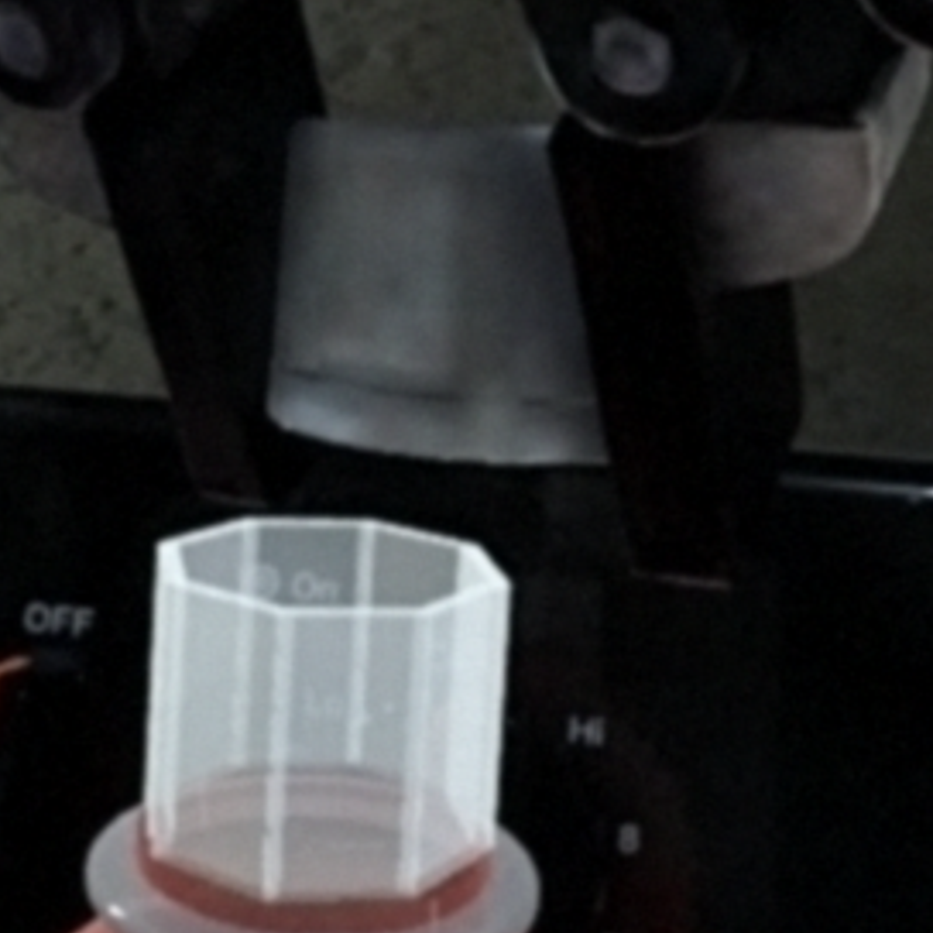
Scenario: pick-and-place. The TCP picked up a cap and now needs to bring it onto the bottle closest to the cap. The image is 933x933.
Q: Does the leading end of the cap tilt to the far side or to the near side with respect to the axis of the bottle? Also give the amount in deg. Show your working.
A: If it were straight, the cap would be seen about 80° from end-on
It's seen about 81° from end-on
Its upper end leans 81 - 80 = 1° to the far side, so its leading end points to the near side
Answer: Near side, 1 degree
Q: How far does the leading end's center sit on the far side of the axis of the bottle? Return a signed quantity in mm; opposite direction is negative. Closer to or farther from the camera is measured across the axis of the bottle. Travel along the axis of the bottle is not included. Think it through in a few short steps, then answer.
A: Leading end at [471, 426], bottle at [332, 561]
Gap along the axis ≈ 9.1 mm
Pushed straight on, it lands at [464, 544]
Its miss has a component of 24.9 px to the far side
Scale that way ≈ 3.42 px/mm
Offset = 24.9 / 3.42 = 7.3 mm
Answer: 7.3
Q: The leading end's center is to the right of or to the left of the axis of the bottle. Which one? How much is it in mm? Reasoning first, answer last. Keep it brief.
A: Leading end at [471, 426], bottle at [332, 561]
Gap along the axis ≈ 9.1 mm
Pushed straight on, it lands at [464, 544]
Its miss has a component of 131.5 px right
Scale that way ≈ 13.36 px/mm
Offset = 131.5 / 13.36 = 9.8 mm
Answer: Right, 9.8 mm
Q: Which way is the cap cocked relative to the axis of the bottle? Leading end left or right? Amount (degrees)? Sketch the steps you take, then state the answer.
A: Leading end at [471, 426]
20 mm back along its center line: [484, 166]
If it were straight, that would be at [486, 166]
The difference has a component of 2.0 px left
At about 13.11 px/mm, that's 2.0 / 13.11 = 0.2 mm
Its upper end leans asin(0.2 / 20) = 1° that way, so its leading end points right
Answer: Right, 1 degree
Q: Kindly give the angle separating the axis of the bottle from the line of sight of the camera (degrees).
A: 75 degrees
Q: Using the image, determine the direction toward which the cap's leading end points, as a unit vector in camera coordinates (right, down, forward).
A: [-0.05, 1.00, 0.02]
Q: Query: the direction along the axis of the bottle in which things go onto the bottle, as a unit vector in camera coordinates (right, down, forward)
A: [-0.06, 1.00, 0.04]
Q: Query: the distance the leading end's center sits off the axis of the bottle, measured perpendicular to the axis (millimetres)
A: 12.2 mm
